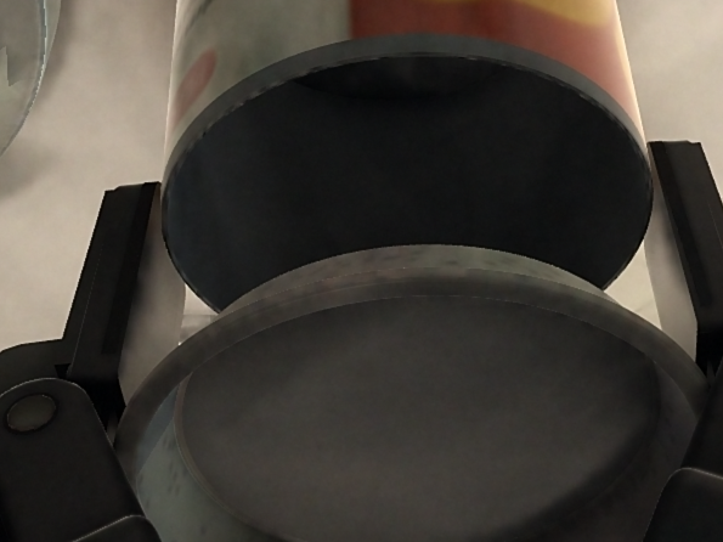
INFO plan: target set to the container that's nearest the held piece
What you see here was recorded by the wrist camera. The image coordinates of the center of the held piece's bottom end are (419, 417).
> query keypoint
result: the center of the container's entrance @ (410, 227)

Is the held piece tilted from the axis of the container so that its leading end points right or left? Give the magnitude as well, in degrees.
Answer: 1° right

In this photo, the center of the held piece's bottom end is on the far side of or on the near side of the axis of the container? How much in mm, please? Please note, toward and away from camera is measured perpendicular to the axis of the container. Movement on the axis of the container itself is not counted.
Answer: 1.2 mm to the far side

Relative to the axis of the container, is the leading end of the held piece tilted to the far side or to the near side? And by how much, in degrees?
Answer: 7° to the far side

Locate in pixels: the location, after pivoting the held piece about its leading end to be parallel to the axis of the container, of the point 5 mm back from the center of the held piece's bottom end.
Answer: (422, 457)

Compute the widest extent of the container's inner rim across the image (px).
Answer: 478

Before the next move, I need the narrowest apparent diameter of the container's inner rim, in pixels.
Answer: 301

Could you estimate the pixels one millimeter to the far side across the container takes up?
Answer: 4.9

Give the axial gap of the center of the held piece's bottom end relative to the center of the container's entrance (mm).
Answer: 26.3

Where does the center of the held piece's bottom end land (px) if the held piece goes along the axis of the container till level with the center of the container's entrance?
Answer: (408, 233)

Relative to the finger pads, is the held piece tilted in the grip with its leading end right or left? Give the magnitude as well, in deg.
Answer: 0°

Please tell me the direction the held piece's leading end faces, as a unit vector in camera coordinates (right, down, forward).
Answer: [-0.05, -0.62, 0.78]
